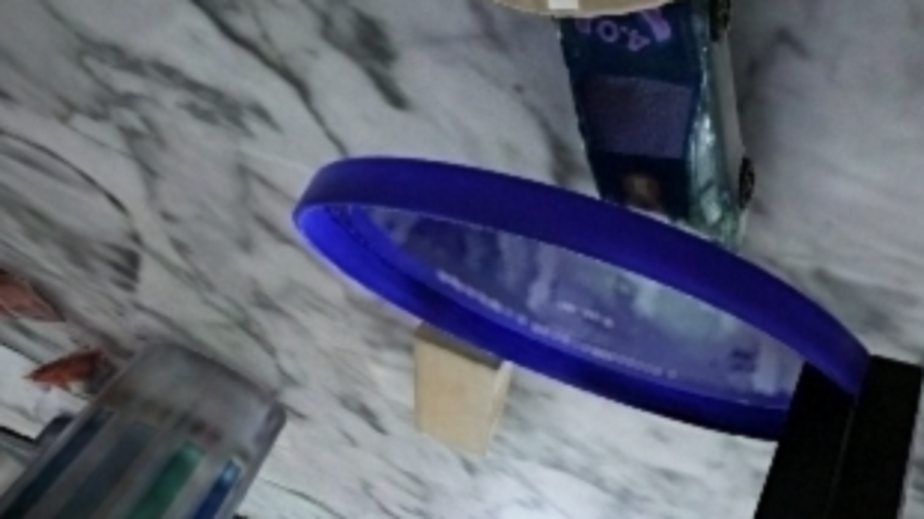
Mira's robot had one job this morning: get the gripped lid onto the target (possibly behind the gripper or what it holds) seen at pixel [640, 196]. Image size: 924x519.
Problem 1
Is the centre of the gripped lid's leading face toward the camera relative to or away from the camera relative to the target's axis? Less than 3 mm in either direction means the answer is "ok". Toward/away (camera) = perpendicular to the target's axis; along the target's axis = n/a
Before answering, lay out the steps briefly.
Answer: Leading end at [595, 296], target at [640, 196]
Gap along the axis ≈ 18.9 mm
Pushed straight on, it lands at [636, 201]
Its miss has a component of 5.6 px away from the camera
Scale that way ≈ 3.43 px/mm
Offset = 5.6 / 3.43 = 1.6 mm
So: ok
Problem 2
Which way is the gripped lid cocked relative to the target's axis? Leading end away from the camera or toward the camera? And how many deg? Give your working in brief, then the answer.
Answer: Leading end at [595, 296]
10 mm back along its center line: [570, 360]
If it were straight, that would be at [569, 354]
The difference has a component of 6.8 px away from the camera
At about 2.9 px/mm, that's 6.8 / 2.9 = 2.3 mm
Its tail end leans asin(2.3 / 10) = 13° that way, so its leading end points toward the camera
So: Toward, 13°
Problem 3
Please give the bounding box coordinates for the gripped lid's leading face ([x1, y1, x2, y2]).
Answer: [319, 146, 882, 402]
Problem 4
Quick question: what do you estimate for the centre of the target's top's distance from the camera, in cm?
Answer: 14.2 cm
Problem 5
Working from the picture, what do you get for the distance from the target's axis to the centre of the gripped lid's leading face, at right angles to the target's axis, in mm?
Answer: 1.6 mm
